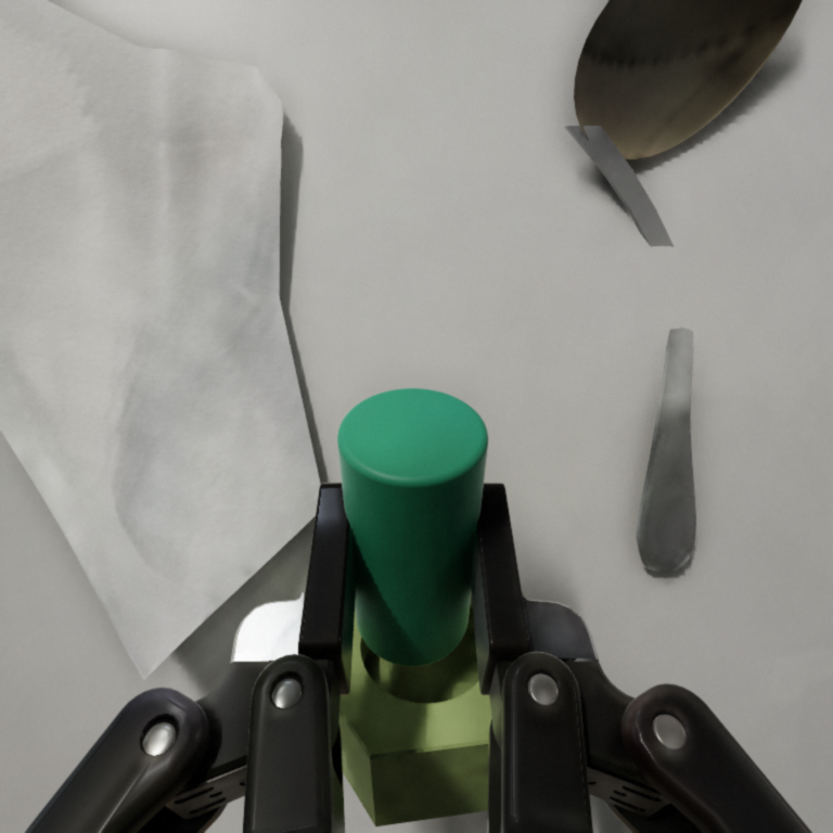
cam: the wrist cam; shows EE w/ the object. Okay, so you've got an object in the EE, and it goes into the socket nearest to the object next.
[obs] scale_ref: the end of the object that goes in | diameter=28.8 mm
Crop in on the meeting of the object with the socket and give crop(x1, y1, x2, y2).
crop(180, 370, 610, 800)
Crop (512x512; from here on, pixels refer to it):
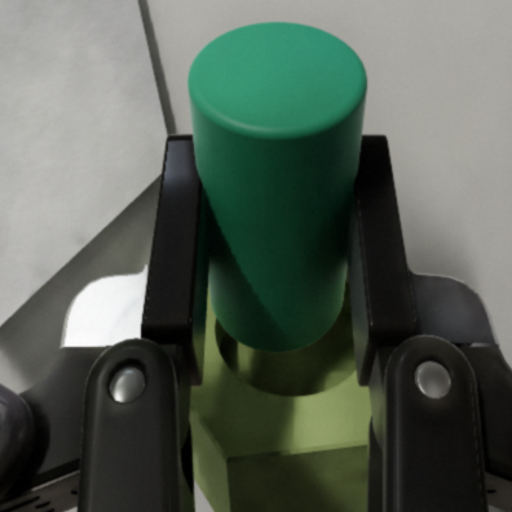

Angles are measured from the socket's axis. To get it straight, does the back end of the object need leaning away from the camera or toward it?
Away from the camera

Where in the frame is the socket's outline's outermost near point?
(294, 396)

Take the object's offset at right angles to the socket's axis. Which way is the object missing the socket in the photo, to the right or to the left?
It's missing it to the left.

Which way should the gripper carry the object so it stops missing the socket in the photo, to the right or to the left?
It should carry it to the right.

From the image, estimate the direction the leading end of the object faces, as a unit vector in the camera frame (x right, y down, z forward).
[-0.01, 0.79, 0.61]

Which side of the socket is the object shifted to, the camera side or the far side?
The far side, 4.6 mm.

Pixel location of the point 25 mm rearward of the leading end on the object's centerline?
(277, 216)

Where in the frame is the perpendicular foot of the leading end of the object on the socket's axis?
(292, 307)

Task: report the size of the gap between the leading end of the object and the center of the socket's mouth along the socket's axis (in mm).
4.8

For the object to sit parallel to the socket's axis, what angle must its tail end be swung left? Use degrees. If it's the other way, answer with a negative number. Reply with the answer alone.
+1

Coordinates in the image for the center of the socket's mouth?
(292, 323)

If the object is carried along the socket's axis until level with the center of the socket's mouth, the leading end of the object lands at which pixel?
(277, 305)

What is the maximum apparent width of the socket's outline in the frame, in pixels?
156

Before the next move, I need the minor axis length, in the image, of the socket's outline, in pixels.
132
